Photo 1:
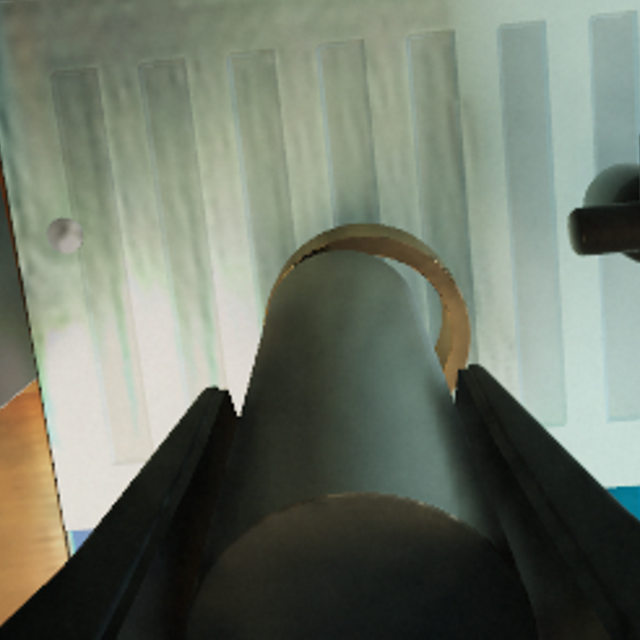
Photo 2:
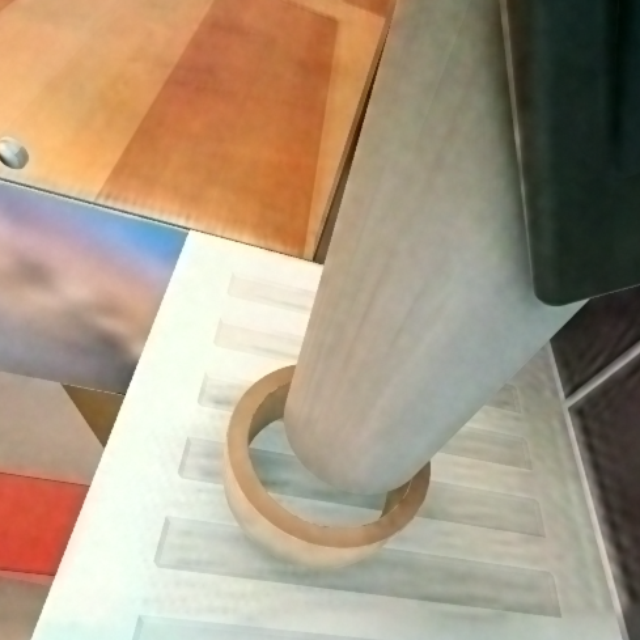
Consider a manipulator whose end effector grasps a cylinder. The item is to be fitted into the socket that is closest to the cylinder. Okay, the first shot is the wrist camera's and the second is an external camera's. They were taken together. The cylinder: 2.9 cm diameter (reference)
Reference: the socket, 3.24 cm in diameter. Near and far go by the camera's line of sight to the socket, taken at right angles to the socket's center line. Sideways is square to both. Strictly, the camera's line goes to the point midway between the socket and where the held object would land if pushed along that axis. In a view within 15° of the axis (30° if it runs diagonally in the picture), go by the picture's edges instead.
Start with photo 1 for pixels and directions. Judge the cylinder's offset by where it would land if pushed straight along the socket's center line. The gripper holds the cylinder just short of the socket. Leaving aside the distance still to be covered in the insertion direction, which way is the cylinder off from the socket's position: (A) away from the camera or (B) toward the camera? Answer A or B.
B

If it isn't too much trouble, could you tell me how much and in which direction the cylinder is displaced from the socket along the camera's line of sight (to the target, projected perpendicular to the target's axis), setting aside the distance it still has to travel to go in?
3.7 mm toward the camera

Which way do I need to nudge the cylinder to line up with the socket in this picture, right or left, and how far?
Right, 4.3 mm
